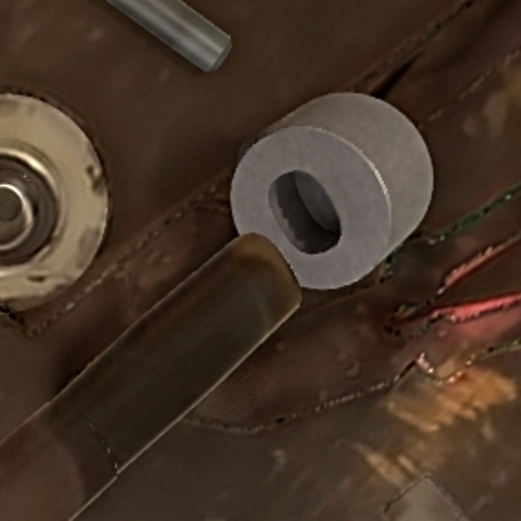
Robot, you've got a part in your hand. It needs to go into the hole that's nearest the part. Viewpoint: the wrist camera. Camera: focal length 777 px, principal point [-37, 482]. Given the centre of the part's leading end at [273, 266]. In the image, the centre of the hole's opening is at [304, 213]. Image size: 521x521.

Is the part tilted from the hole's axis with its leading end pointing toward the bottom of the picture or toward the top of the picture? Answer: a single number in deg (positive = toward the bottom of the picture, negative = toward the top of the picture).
0
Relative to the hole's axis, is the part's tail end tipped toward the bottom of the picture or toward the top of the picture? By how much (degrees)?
0°
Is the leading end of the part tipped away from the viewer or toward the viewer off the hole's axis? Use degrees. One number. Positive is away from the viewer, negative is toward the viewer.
-5
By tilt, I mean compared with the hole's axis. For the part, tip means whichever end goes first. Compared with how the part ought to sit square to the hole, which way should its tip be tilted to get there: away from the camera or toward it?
Away from the camera
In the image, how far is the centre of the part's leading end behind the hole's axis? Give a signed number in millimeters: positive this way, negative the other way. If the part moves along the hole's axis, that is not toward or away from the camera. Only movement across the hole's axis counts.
-8.0
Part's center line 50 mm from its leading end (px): [127, 394]
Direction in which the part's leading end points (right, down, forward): [0.74, -0.63, 0.26]
